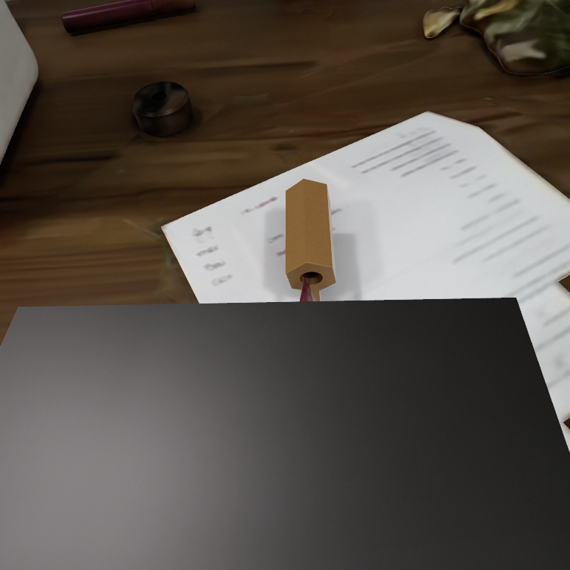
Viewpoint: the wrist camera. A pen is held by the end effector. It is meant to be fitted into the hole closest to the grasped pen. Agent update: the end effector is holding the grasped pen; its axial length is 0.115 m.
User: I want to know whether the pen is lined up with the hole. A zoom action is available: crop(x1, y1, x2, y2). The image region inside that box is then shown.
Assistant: crop(260, 230, 360, 330)
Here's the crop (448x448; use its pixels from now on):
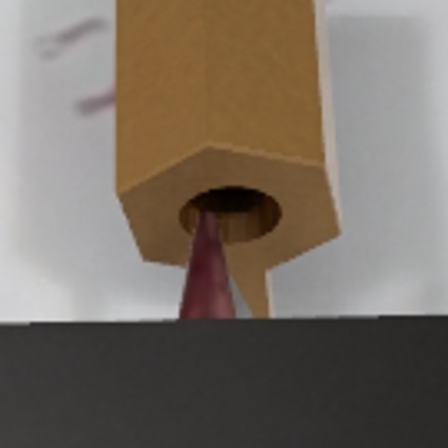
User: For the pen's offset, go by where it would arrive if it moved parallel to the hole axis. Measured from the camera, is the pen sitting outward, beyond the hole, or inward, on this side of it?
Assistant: Inward
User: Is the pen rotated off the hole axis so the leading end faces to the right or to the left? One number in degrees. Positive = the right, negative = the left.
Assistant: 1
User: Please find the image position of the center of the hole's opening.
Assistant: (230, 215)
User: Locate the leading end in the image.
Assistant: (206, 211)
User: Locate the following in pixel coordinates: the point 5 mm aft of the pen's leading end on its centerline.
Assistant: (206, 255)
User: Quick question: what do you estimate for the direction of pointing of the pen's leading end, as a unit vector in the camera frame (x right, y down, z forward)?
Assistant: [0.02, -0.86, 0.51]
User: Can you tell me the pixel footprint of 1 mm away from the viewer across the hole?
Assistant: 5.7
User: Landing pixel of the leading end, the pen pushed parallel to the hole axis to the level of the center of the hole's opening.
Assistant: (206, 191)
